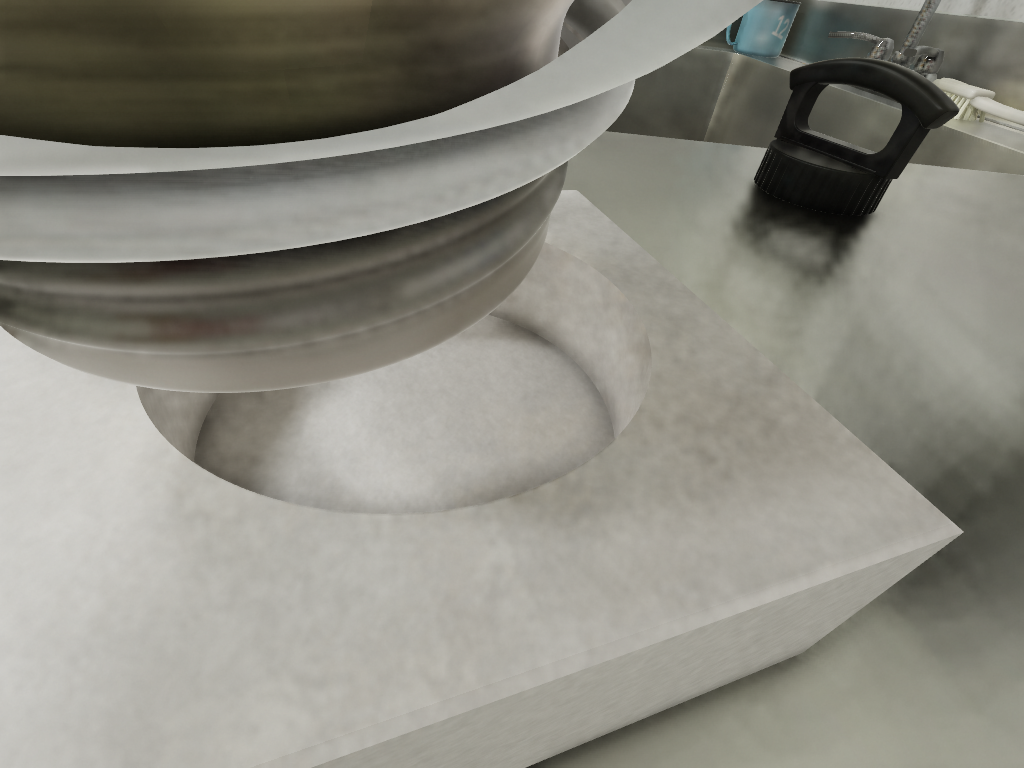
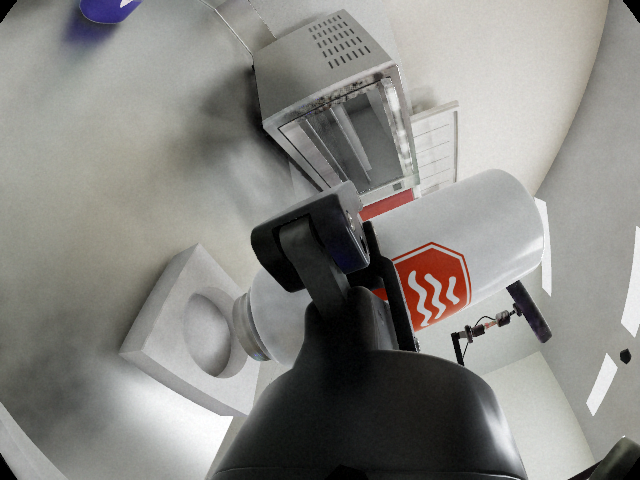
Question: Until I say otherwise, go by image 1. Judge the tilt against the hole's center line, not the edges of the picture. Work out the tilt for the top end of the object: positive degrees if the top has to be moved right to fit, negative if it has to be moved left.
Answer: +4°

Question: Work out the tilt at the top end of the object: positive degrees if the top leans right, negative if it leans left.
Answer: -4°

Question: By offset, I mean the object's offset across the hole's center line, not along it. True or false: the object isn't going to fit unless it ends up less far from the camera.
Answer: False

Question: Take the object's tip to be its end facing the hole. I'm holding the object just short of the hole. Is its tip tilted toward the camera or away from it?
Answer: Away from the camera.

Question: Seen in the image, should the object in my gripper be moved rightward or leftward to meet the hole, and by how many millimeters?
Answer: Rightward, 13.8 mm
